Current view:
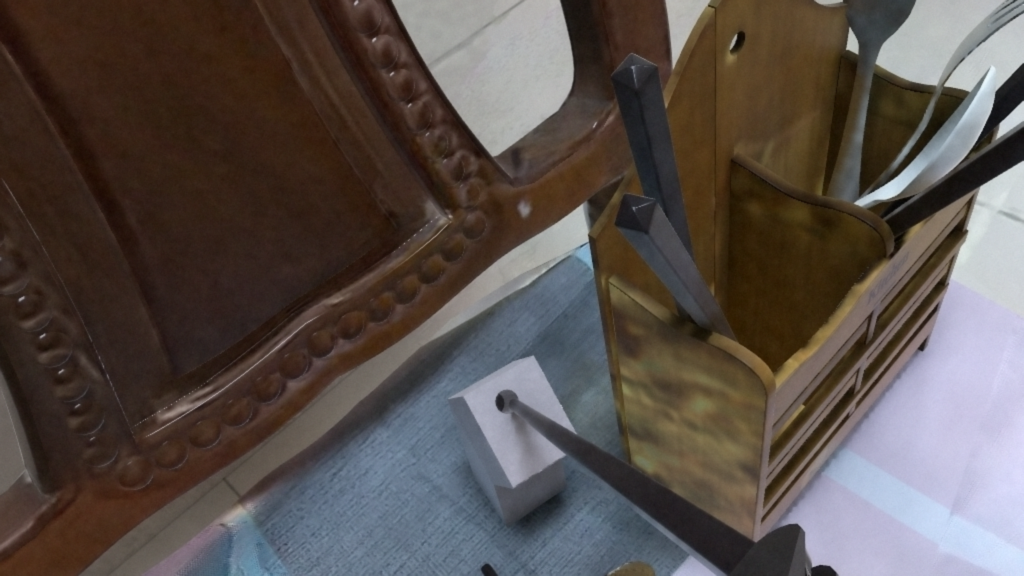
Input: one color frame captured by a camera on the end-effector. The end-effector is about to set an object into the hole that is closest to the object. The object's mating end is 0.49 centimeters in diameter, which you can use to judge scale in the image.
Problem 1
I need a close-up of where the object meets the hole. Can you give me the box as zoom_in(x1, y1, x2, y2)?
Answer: zoom_in(470, 350, 570, 450)
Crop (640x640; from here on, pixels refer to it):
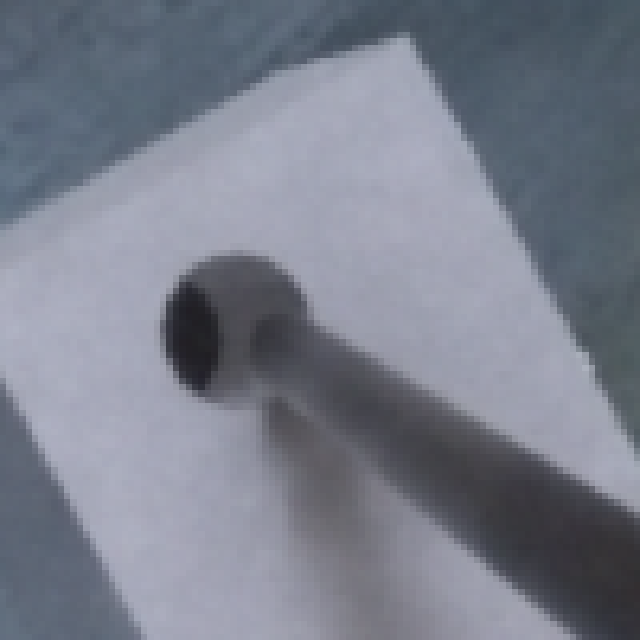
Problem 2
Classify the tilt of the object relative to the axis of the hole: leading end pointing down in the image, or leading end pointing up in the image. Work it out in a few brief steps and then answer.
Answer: Leading end at (282, 347)
50 mm back along its center line: (456, 470)
If it were straight, that would be at (541, 319)
The difference has a component of 139.6 px down in the image
At about 20.06 px/mm, that's 139.6 / 20.06 = 7.0 mm
Its back end leans asin(7.0 / 50) = 8° that way, so its leading end points up in the image
=> up
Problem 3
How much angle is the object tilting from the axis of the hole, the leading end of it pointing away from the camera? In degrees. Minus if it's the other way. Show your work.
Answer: Leading end at (282, 347)
50 mm back along its center line: (456, 470)
If it were straight, that would be at (541, 319)
The difference has a component of 97.9 px towards the camera
At about 18.95 px/mm, that's 97.9 / 18.95 = 5.2 mm
Its back end leans asin(5.2 / 50) = 6° that way, so its leading end points away from the camera
=> 6
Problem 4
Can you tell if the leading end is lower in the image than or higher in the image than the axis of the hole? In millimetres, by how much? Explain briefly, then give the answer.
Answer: Leading end at (282, 347), hole at (237, 330)
Gap along the axis ≈ 0.9 mm
Pushed straight in, it lands at (278, 348)
Its miss has a component of 22.0 px down in the image
Scale that way ≈ 17.09 px/mm
Offset = 22.0 / 17.09 = 1.3 mm
=> lower, 1.3 mm
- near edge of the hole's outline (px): (162, 339)
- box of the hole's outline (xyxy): [162, 252, 312, 409]
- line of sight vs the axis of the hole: 15 degrees
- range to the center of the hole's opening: 33.7 cm
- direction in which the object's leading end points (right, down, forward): [-0.17, 0.01, 0.98]
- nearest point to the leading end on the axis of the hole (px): (241, 330)
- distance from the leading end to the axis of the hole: 2.7 mm
